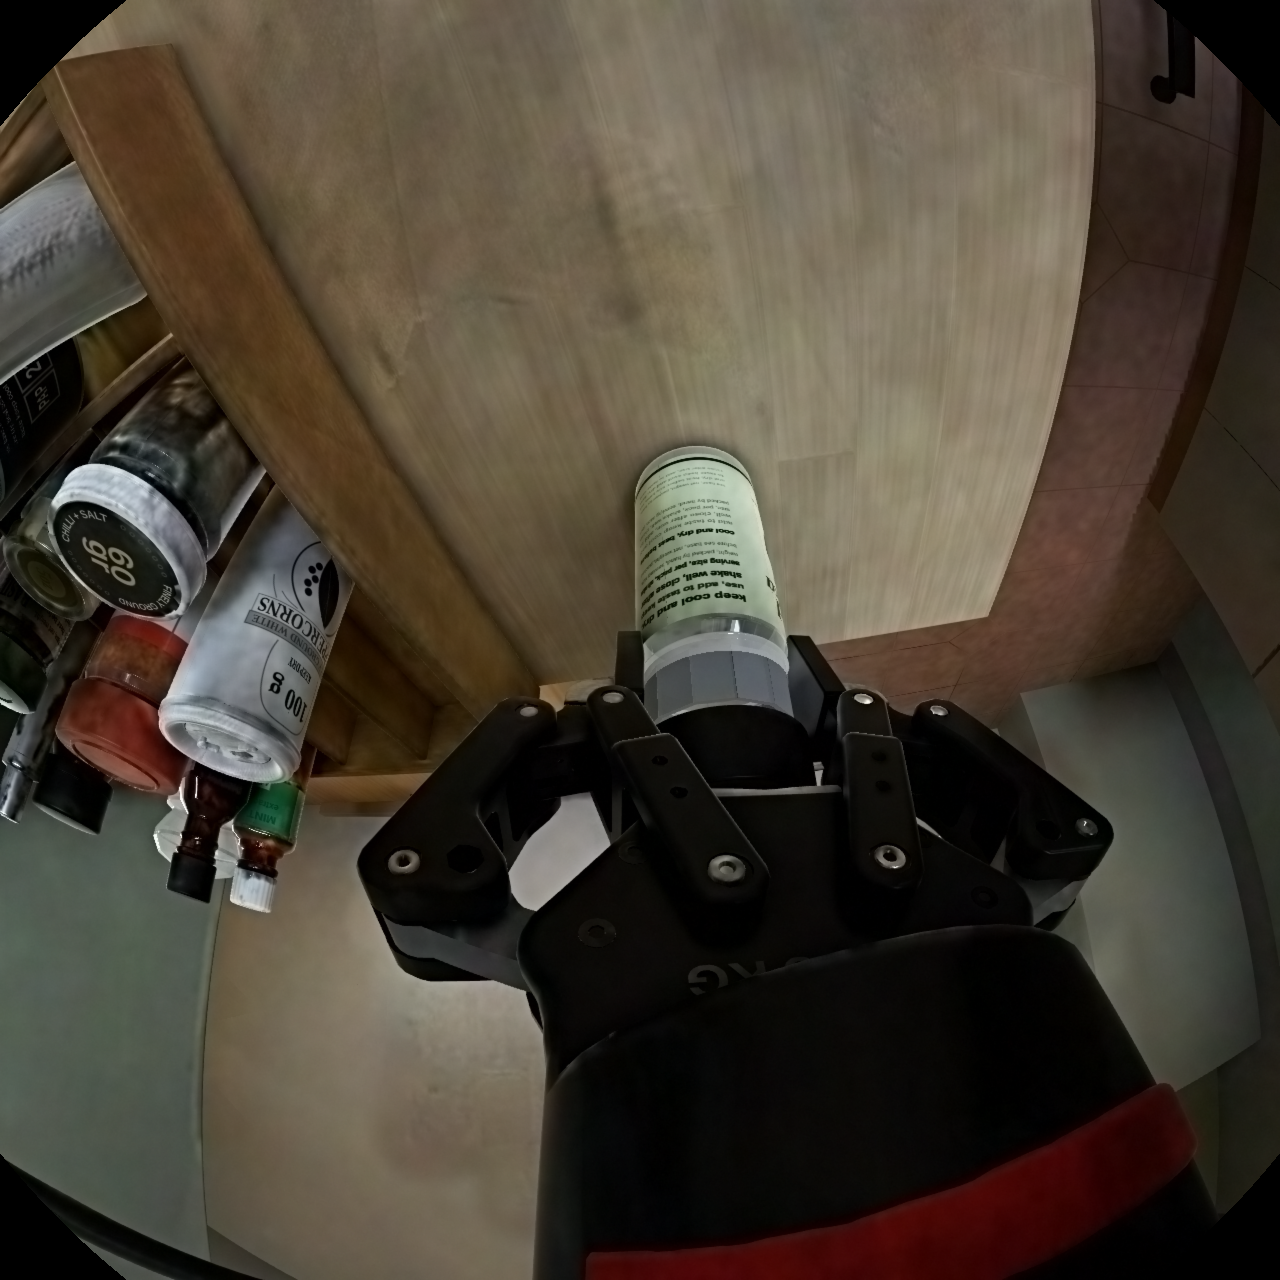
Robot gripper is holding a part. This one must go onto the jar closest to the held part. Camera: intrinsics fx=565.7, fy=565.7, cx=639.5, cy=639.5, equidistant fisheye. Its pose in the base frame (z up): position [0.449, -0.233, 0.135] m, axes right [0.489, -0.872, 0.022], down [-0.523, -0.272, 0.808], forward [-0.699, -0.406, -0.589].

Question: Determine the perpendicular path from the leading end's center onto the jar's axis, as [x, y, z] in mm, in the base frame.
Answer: [-1.4, -1.5, 0.0]
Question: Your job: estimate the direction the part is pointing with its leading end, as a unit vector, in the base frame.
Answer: [-0.06, -0.05, -1.00]
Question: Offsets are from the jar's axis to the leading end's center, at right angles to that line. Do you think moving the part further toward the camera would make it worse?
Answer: Yes
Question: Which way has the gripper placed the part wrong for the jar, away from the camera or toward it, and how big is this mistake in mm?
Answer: Toward the camera, 2 mm.
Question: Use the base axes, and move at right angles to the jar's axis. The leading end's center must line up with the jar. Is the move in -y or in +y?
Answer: -y
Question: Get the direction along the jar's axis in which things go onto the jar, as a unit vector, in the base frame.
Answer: [0.00, 0.00, -1.00]
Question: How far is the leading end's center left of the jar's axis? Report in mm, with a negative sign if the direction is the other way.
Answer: 0
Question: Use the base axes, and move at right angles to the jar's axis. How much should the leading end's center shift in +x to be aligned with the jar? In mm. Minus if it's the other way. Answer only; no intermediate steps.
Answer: -1
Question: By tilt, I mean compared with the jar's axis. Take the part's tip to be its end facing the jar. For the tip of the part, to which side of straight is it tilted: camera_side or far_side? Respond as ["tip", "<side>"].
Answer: ["tip", "far_side"]
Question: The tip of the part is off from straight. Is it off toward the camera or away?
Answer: away
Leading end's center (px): (721, 753)
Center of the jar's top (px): (720, 735)
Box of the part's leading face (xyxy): [632, 704, 808, 791]
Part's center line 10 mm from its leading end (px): (724, 786)
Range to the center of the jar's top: 16.1 cm
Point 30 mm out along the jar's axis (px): (730, 837)
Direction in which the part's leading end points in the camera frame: [-0.01, -0.76, 0.65]
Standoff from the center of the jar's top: 6 mm
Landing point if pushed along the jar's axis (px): (718, 732)
